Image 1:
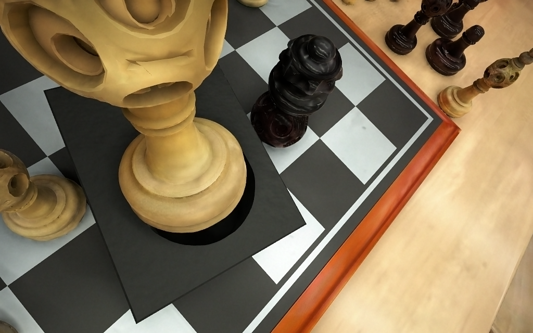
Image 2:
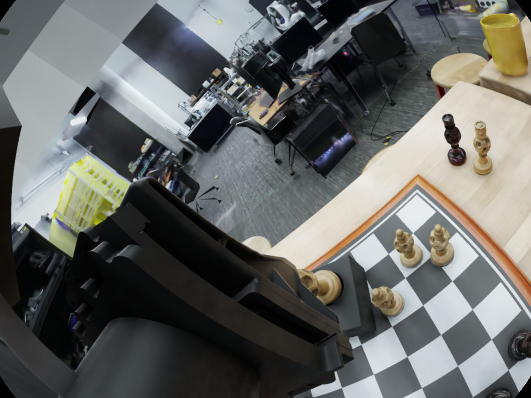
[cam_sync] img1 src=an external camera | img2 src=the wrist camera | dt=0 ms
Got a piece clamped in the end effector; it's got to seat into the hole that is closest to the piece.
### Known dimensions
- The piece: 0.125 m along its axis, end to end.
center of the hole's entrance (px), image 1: (198, 183)
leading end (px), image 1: (189, 177)
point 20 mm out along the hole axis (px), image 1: (199, 164)
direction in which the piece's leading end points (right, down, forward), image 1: [-0.07, 0.54, 0.84]
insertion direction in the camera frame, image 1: [-0.25, 0.32, 0.91]
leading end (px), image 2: (325, 287)
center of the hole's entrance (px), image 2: (326, 289)
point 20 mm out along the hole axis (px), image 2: (317, 283)
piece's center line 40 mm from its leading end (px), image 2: (307, 286)
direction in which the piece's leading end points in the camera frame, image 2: [0.63, 0.35, 0.70]
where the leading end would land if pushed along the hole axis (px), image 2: (328, 289)
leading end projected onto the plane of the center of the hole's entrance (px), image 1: (189, 183)

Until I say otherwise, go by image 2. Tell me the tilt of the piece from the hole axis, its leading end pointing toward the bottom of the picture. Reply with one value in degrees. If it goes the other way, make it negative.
-10.5

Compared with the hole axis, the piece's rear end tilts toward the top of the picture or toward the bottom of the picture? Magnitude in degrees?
down, 10.5 deg

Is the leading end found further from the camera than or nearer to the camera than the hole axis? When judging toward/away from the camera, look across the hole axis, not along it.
nearer

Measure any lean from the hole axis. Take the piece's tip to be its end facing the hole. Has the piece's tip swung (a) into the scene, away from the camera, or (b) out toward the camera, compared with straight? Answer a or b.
a

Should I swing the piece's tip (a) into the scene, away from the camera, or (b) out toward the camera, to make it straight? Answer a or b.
b

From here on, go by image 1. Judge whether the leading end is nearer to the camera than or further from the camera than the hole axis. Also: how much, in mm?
0.0 mm

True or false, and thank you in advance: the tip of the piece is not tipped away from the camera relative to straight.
True

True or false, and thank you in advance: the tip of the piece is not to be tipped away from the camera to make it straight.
False
